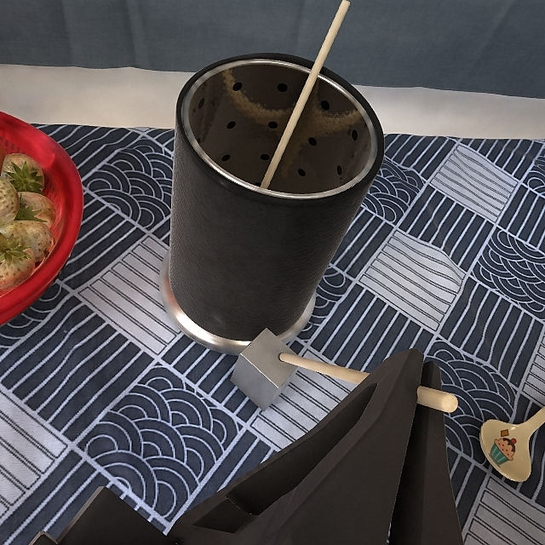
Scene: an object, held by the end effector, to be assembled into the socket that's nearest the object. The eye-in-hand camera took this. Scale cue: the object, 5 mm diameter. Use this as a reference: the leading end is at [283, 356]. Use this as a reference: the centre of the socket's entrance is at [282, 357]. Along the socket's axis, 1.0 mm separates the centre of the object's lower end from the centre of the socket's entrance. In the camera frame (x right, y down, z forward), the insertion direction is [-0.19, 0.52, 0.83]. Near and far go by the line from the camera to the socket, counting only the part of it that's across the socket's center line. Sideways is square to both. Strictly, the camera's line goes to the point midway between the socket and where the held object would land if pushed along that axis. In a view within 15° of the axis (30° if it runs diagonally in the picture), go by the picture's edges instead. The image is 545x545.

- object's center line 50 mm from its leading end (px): [302, 362]
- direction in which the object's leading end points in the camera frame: [-0.17, 0.11, 0.98]
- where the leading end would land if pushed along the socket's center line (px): [283, 357]

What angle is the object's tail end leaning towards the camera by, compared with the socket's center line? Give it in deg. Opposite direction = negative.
22.3

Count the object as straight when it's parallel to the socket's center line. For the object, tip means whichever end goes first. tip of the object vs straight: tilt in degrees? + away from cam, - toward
+22.3°

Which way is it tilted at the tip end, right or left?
left

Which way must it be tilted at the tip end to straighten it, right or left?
right
